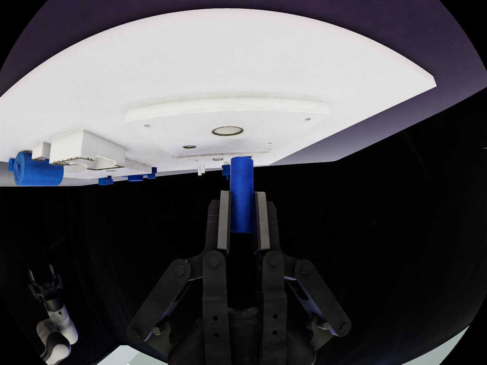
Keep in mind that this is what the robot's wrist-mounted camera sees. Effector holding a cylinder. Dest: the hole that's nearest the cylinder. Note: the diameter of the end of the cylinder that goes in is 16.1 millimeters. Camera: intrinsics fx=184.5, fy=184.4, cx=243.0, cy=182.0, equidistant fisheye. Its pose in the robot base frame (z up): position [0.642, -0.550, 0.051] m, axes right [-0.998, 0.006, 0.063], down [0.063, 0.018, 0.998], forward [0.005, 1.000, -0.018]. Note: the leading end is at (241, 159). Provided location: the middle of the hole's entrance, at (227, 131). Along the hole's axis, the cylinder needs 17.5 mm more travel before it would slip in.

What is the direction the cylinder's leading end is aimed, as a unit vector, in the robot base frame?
[-0.07, 0.16, -0.98]
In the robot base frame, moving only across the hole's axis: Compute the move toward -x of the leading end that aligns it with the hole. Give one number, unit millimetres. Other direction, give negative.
-8
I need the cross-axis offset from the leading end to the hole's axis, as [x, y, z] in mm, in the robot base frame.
[8.0, -10.5, 0.0]
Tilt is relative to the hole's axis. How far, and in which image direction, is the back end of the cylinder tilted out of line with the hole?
4° to the left
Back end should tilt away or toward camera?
away
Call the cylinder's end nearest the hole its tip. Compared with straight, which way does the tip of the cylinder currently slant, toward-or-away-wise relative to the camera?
Away from the camera
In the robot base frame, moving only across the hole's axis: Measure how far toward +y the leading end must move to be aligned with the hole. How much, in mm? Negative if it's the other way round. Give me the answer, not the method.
-10
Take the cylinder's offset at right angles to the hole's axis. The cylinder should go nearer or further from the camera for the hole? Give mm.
Nearer, 10 mm.
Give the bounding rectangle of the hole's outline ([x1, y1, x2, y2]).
[213, 127, 241, 135]
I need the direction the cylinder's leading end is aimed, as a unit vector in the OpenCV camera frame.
[0.01, -0.98, 0.18]
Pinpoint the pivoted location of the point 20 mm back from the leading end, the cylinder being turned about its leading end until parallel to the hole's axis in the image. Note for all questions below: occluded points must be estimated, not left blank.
(243, 188)
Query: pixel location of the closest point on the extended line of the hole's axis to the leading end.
(229, 157)
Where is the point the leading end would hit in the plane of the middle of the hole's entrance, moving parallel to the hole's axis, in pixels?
(240, 135)
